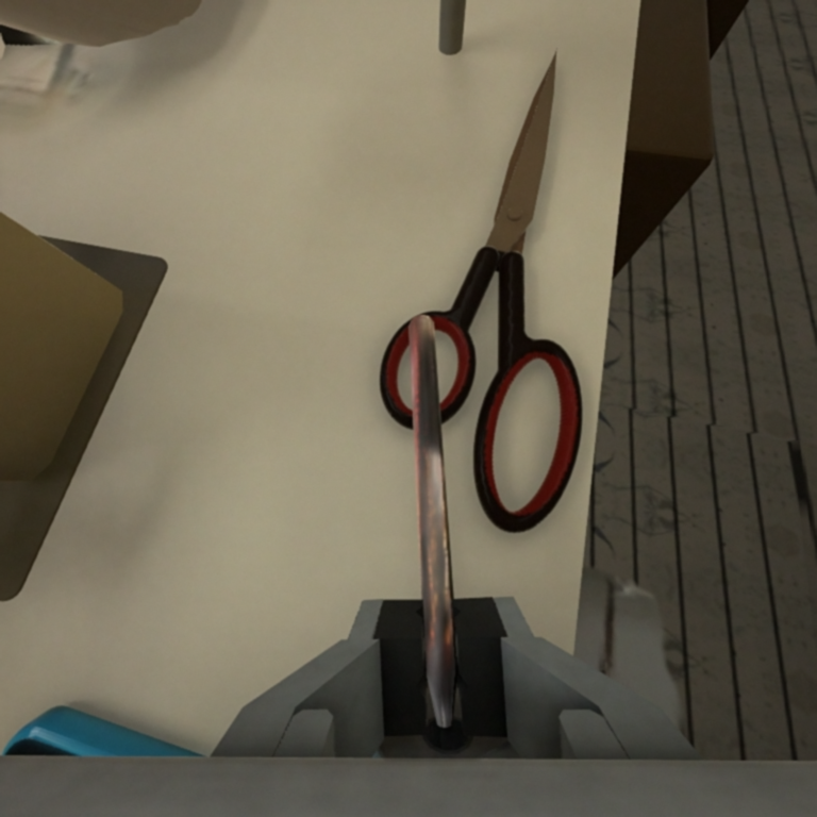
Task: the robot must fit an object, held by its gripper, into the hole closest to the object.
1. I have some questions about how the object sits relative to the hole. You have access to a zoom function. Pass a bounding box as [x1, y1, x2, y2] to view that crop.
[340, 580, 570, 810]
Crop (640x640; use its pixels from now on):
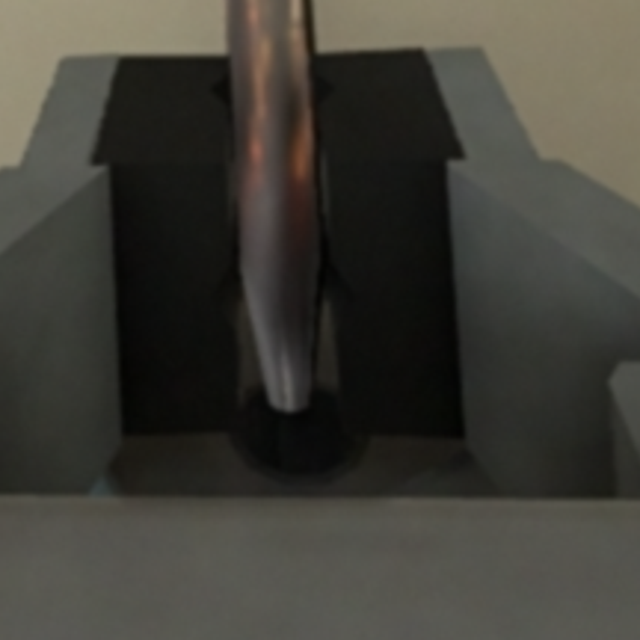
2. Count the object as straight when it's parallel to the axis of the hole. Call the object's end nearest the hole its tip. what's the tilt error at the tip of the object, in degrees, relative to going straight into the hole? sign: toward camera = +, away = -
+7°
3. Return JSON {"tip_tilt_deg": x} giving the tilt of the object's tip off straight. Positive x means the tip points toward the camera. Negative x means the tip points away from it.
{"tip_tilt_deg": 7}
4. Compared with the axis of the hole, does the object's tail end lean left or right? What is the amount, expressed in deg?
0°
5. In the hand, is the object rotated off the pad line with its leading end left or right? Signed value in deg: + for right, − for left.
0
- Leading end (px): [291, 399]
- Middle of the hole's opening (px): [296, 426]
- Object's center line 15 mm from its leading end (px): [276, 169]
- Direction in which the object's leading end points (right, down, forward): [0.04, 0.93, -0.36]
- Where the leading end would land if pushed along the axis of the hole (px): [292, 422]
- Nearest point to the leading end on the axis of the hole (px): [295, 402]
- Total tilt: 7°
